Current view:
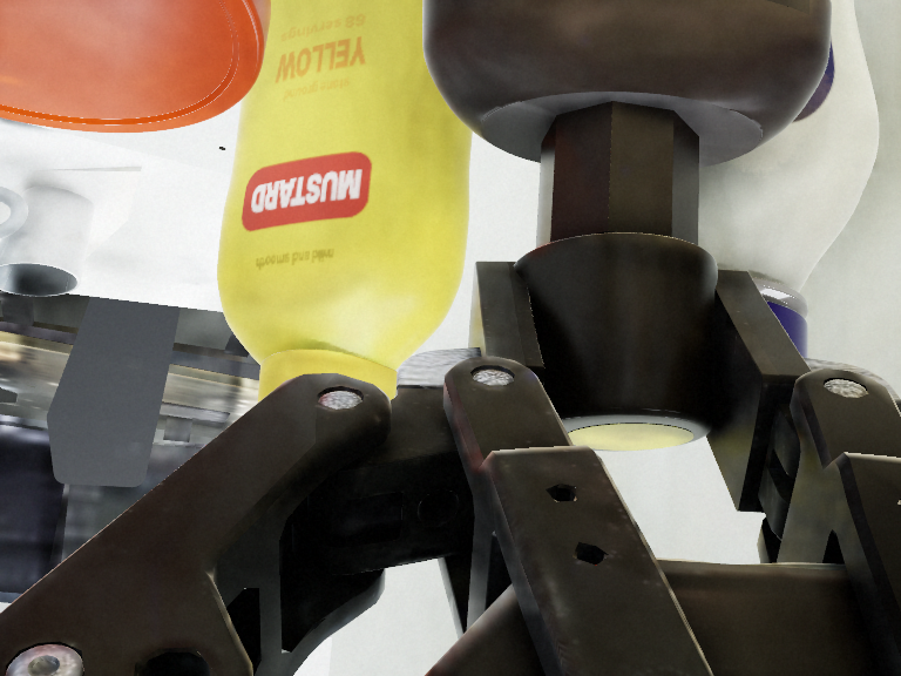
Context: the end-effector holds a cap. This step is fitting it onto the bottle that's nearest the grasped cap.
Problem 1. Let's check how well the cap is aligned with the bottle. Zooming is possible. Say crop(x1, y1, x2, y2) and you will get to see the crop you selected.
crop(390, 100, 740, 450)
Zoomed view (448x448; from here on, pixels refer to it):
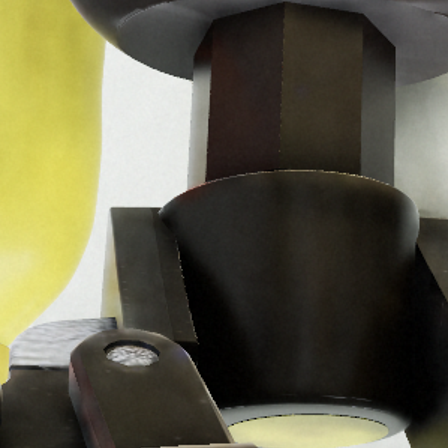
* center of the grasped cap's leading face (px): (285, 219)
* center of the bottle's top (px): (288, 207)
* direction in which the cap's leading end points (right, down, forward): [0.02, -0.96, 0.30]
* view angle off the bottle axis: 69 degrees
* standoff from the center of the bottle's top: 4.0 mm
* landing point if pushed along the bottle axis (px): (286, 189)
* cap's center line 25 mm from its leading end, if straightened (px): (278, 418)
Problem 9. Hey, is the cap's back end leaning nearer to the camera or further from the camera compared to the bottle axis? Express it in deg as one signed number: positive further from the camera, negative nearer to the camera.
0
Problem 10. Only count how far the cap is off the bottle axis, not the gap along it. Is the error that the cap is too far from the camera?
No
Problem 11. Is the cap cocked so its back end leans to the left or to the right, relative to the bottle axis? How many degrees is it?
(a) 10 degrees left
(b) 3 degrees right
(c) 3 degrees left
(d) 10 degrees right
b
